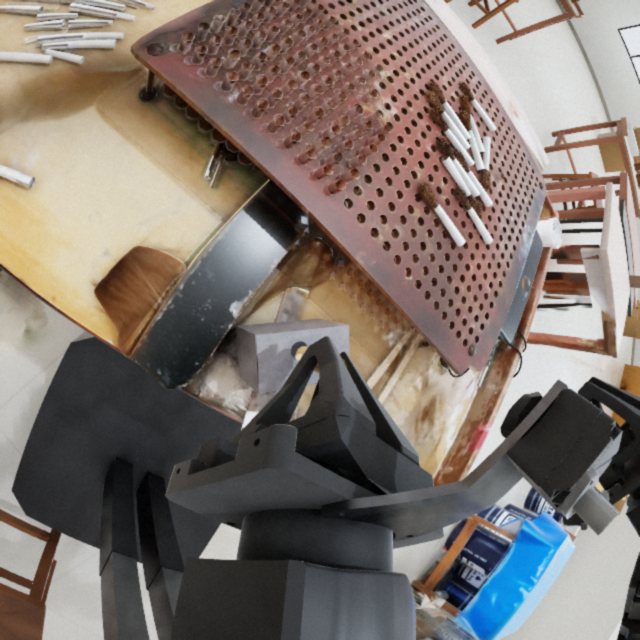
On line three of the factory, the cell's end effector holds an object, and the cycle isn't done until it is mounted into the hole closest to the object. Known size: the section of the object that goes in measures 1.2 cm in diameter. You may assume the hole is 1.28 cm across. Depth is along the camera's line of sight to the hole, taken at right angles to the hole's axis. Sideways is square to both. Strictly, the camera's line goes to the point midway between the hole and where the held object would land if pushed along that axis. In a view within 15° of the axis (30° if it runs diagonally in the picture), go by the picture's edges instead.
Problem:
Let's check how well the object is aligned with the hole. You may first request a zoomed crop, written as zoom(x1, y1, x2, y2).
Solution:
zoom(250, 290, 350, 390)
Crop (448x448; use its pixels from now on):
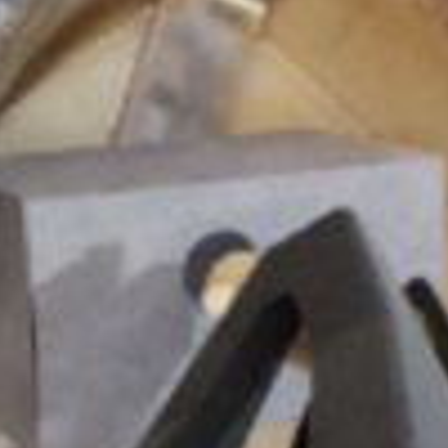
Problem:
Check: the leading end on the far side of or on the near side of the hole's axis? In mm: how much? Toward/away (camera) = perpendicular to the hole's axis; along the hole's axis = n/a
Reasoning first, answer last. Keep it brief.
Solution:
Leading end at [238, 290], hole at [223, 272]
Gap along the axis ≈ 13.7 mm
Pushed straight in, it lands at [195, 272]
Its miss has a component of 25.5 px to the near side
Scale that way ≈ 6.02 px/mm
Offset = 25.5 / 6.02 = 4.2 mm
=> 4.2 mm to the near side
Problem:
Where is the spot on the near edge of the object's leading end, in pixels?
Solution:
[205, 276]
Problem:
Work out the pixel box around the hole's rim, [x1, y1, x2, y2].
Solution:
[183, 229, 261, 315]
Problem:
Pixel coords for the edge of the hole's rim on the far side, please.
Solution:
[258, 287]
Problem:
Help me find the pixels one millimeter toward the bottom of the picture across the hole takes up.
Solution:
6.8
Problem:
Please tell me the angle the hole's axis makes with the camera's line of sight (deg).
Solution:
29
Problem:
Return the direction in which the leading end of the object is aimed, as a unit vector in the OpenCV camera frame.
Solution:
[-0.50, -0.12, 0.86]
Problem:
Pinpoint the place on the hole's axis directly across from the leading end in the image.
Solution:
[266, 291]
